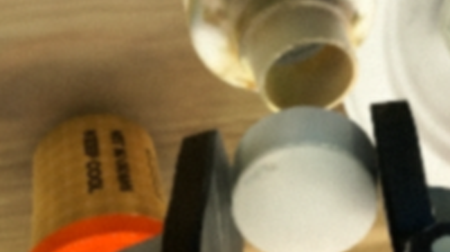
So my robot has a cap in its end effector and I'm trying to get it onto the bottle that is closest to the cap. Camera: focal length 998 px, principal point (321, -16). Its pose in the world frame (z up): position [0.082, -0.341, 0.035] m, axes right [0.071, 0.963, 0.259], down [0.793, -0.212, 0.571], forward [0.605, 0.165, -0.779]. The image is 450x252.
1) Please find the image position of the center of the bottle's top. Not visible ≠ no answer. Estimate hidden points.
(309, 79)
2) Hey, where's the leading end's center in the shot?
(305, 166)
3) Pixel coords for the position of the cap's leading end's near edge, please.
(286, 107)
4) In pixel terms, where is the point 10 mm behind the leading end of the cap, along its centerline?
(305, 200)
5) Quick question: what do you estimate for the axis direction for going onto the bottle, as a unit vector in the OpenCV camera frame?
[-0.26, -0.57, 0.78]
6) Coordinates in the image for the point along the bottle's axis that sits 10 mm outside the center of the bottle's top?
(322, 111)
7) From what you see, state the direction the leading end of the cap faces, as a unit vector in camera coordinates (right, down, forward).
[-0.02, -0.45, 0.90]
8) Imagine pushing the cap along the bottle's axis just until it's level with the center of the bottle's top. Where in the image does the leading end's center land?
(278, 90)
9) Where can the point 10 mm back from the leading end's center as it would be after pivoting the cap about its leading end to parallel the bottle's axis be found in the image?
(318, 206)
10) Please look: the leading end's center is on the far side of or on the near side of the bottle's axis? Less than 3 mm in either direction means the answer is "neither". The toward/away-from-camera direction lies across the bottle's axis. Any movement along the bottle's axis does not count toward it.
neither
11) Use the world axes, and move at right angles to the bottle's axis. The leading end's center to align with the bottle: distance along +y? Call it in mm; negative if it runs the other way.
6.6
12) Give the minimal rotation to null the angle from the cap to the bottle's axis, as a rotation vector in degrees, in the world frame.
[-13, 11, 0]
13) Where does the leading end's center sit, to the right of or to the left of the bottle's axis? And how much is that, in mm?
6.7 mm left
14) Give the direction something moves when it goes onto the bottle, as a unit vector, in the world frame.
[0.00, 0.00, -1.00]
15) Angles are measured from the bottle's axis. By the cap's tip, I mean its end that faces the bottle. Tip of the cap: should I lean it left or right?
Left.
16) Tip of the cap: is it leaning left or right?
Right.
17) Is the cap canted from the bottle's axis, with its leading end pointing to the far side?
yes
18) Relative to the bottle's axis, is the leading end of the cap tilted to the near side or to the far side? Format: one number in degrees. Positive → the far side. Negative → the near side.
13
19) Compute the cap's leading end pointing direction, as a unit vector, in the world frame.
[0.19, 0.22, -0.96]
